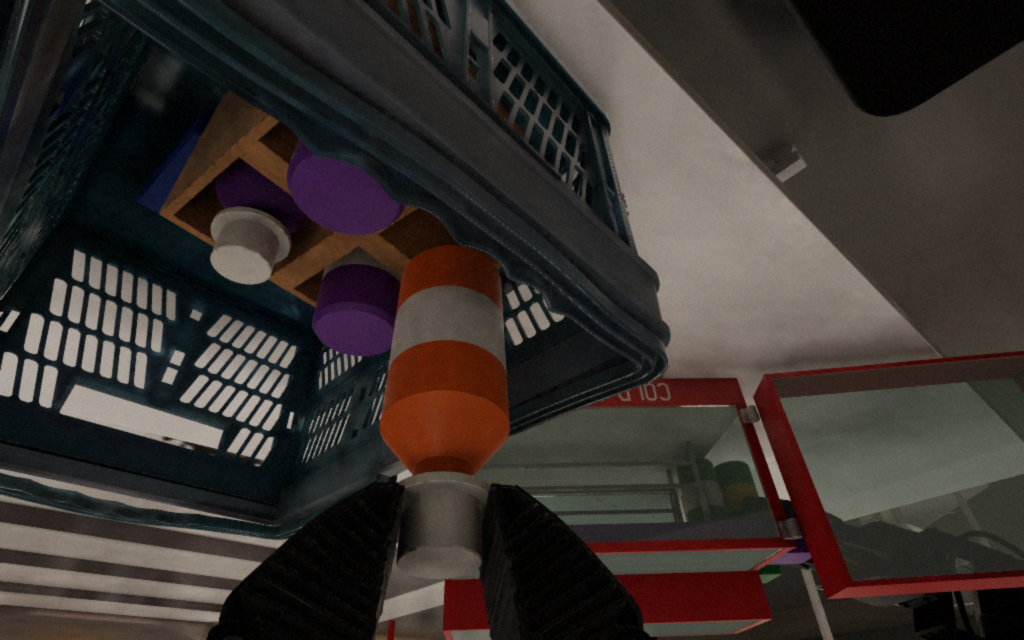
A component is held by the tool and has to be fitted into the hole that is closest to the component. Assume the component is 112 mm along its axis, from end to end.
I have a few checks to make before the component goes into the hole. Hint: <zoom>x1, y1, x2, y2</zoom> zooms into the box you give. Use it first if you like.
<zoom>120, 10, 750, 640</zoom>
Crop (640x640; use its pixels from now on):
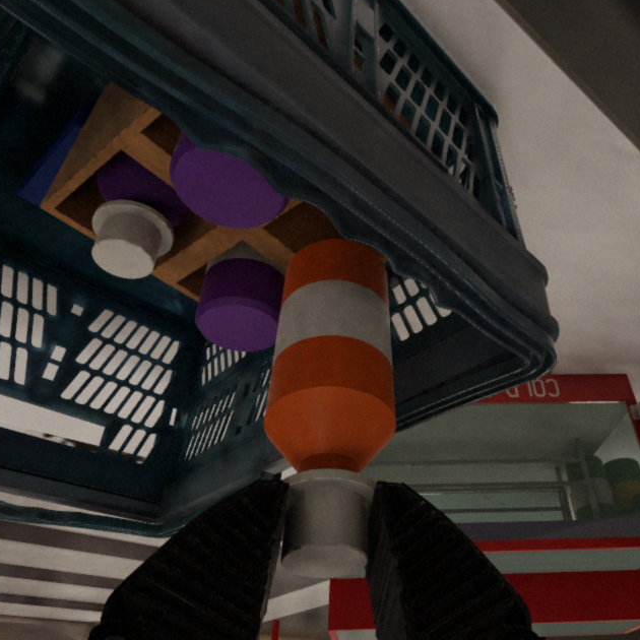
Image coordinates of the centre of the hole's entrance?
(338, 234)
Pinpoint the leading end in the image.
(337, 275)
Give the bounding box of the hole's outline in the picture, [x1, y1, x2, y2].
[261, 172, 411, 283]
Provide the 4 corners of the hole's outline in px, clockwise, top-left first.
(261, 226), (345, 172), (411, 241), (332, 283)
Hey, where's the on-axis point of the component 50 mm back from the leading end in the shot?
(333, 372)
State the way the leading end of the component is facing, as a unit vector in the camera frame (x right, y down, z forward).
[-0.05, -0.70, 0.71]
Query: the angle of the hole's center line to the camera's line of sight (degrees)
43.2 degrees
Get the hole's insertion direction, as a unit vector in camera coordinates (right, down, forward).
[-0.04, -0.78, 0.62]
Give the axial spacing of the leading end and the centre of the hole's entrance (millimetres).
27 mm
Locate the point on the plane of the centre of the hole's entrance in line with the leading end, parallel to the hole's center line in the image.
(339, 228)
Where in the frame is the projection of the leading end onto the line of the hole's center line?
(336, 280)
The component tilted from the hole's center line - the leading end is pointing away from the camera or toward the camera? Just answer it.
Away
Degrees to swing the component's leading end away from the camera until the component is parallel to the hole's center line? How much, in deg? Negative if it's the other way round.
-7.2
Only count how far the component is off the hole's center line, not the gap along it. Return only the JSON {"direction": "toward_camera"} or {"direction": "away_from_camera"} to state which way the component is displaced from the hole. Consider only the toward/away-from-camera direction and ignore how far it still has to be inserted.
{"direction": "toward_camera"}
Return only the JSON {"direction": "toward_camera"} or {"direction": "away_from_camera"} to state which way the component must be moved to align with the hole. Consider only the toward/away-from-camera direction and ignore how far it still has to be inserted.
{"direction": "away_from_camera"}
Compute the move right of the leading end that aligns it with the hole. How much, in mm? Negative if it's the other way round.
0
